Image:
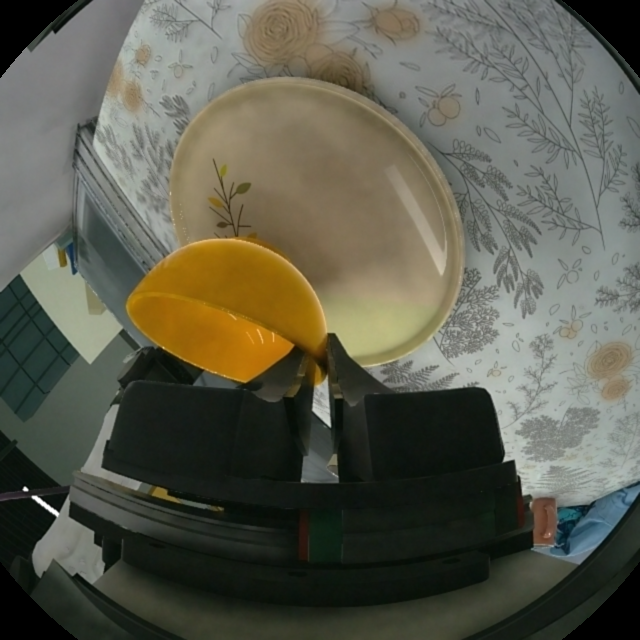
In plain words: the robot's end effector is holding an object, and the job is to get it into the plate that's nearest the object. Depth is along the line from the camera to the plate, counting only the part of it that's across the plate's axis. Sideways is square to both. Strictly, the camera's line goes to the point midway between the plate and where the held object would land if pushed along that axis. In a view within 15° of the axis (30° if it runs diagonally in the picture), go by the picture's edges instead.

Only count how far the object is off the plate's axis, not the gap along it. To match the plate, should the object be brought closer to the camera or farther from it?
Closer

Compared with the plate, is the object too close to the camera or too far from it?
Too far

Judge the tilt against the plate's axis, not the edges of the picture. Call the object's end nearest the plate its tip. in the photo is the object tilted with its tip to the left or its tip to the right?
left

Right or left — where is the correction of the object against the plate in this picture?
Right

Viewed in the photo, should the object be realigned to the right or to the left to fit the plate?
Right

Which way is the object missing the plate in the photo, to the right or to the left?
It's missing it to the left.

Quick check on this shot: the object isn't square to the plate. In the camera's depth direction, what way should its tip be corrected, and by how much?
Away from the camera, 2°
